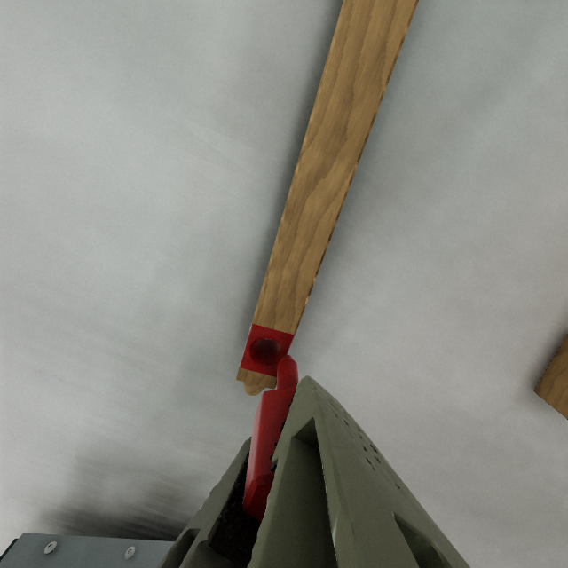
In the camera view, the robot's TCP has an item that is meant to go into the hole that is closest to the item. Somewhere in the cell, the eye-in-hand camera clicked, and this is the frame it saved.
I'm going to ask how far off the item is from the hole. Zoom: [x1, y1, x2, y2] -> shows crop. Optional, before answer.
[230, 310, 340, 420]
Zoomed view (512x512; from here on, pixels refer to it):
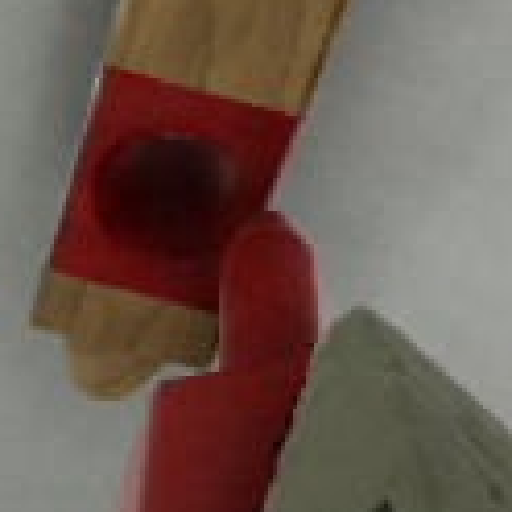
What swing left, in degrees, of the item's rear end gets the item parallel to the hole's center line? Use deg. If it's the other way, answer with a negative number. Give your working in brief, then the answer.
Leading end at [268, 224]
20 mm back along its center line: [271, 434]
If it were straight, that would be at [262, 435]
The difference has a component of 8.7 px right
At about 16.26 px/mm, that's 8.7 / 16.26 = 0.5 mm
Its rear end leans asin(0.5 / 20) = 1° that way, so its leading end points left
=> +1
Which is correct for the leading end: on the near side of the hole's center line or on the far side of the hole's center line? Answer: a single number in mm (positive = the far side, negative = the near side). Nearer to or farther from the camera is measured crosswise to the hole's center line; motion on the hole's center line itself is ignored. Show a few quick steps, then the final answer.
Leading end at [268, 224], hole at [169, 196]
Gap along the axis ≈ 0.5 mm
Pushed straight in, it lands at [268, 220]
Its miss has a component of 14.4 px to the far side
Scale that way ≈ 10.5 px/mm
Offset = 14.4 / 10.5 = 1.4 mm
=> +1.4
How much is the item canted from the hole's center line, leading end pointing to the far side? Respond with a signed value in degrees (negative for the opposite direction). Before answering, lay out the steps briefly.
If it were straight, the item would be seen about 38° from end-on
It's seen about 38° from end-on
Its rear end leans 38 - 38 = 0°
=> 0
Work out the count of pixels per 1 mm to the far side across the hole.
10.6
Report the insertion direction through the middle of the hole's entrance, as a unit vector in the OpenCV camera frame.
[0.03, -0.36, 0.93]
